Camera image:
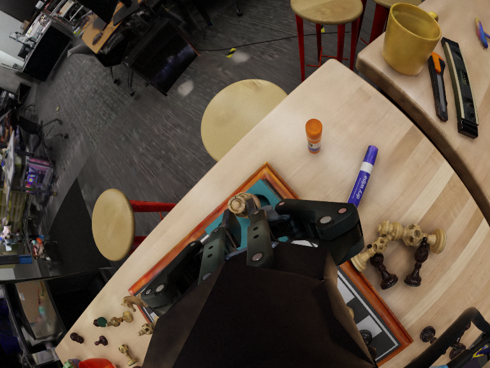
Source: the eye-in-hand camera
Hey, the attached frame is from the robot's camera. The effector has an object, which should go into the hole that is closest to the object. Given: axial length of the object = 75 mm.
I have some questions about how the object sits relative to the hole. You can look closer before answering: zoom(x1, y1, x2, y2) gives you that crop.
zoom(180, 160, 290, 270)
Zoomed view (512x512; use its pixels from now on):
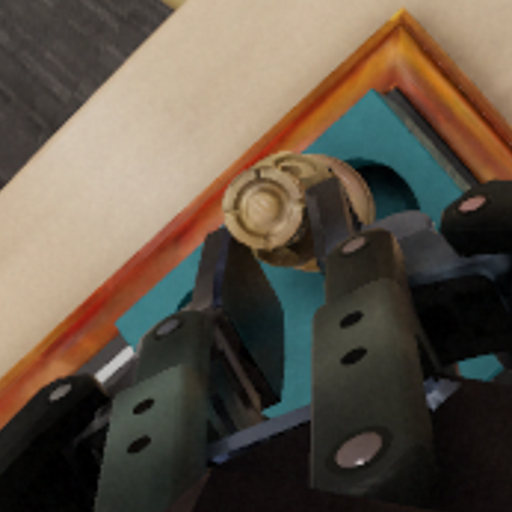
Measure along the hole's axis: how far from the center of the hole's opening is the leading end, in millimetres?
Can't tell exactly from nearly end-on: about 4 to 31 mm. A side view would settle it.
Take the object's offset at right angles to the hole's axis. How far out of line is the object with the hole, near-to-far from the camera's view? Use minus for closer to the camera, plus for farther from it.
+9.4 mm
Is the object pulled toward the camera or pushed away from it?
pushed
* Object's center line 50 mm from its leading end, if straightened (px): (247, 202)
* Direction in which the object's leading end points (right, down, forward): [0.15, 0.12, 0.98]
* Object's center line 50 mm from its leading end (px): (283, 207)
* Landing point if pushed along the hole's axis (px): (325, 214)
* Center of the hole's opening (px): (359, 220)
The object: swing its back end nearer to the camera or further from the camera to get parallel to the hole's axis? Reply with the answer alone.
Further
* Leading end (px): (316, 213)
